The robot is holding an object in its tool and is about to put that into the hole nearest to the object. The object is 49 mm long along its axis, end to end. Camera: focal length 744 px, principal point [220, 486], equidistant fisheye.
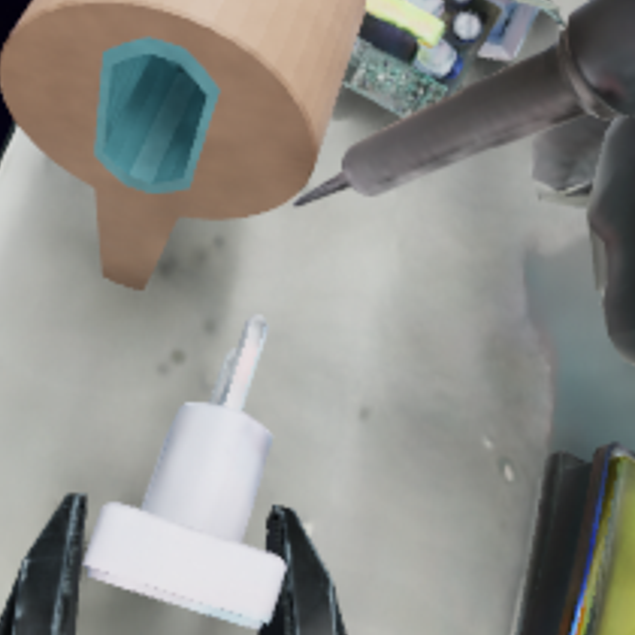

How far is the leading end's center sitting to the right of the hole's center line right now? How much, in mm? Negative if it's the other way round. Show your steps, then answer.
Leading end at [247, 335], hole at [150, 125]
Gap along the axis ≈ 24.2 mm
Pushed straight in, it lands at [283, 225]
Its miss has a component of 161.3 px right
Scale that way ≈ 5.57 px/mm
Offset = 161.3 / 5.57 = 29.0 mm
So: +29.0
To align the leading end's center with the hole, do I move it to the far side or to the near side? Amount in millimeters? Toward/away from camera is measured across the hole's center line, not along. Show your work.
Leading end at [247, 335], hole at [150, 125]
Gap along the axis ≈ 24.2 mm
Pushed straight in, it lands at [283, 225]
Its miss has a component of 47.4 px to the far side
Scale that way ≈ 3.05 px/mm
Offset = 47.4 / 3.05 = 15.5 mm
So: Near side, 15.5 mm
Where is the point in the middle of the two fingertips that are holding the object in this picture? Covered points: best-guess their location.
[177, 498]
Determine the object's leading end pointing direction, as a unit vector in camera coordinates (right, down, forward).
[0.30, -0.94, 0.17]
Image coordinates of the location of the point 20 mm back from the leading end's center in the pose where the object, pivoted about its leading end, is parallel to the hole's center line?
[213, 438]
